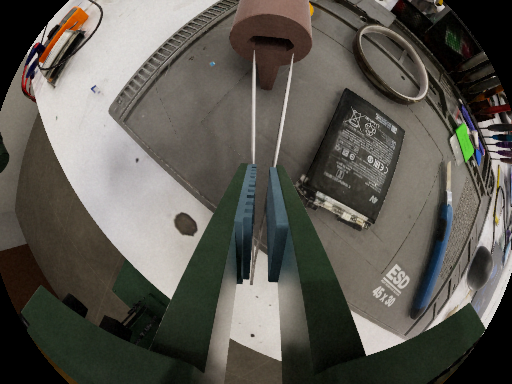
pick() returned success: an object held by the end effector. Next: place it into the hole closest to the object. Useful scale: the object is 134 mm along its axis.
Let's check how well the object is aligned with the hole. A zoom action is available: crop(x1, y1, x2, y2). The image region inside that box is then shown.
crop(140, 20, 340, 220)
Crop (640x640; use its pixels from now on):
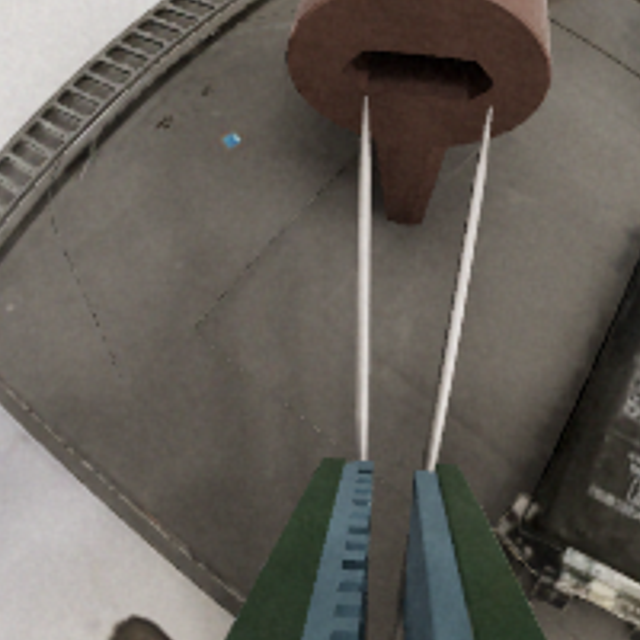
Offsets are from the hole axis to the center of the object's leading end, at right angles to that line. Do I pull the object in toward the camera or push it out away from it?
Pull it in toward the camera, 2.6 mm.
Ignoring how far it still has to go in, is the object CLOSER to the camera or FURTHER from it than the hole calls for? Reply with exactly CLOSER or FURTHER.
FURTHER
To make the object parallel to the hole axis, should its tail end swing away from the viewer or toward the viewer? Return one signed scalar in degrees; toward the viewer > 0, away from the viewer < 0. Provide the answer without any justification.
16
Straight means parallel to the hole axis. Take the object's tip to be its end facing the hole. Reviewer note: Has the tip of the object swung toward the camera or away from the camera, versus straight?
The tip has swung 16° toward the camera.
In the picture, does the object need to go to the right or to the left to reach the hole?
It needs to go to the left.
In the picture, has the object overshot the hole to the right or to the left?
It has overshot to the right.
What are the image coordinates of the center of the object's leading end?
[428, 101]
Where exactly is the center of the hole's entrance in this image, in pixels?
[417, 75]
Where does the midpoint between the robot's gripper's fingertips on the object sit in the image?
[386, 539]
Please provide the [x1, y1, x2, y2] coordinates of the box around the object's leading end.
[365, 95, 491, 110]
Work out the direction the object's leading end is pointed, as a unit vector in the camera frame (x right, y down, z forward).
[0.09, -0.95, -0.31]
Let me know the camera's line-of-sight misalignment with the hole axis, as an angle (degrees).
46
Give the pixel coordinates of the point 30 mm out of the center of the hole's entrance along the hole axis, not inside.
[401, 235]
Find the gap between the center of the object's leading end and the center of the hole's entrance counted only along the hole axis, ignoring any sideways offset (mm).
3.1
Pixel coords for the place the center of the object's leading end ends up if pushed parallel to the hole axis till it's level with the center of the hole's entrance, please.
[429, 87]
